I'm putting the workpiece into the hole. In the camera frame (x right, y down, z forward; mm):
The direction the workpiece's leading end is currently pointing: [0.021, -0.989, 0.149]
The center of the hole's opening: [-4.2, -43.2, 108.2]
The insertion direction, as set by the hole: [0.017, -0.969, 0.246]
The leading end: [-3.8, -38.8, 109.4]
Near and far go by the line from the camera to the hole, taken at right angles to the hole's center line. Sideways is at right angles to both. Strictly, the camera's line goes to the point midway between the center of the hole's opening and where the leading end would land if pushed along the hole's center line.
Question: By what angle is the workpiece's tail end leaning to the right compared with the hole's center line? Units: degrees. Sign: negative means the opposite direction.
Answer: 0
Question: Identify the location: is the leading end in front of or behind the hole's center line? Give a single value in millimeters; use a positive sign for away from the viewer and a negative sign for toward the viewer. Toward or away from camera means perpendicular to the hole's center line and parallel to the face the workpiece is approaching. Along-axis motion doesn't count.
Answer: 2.2
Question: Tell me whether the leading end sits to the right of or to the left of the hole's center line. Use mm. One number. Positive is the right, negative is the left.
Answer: 0.7
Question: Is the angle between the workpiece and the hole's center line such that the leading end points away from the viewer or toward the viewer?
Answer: toward
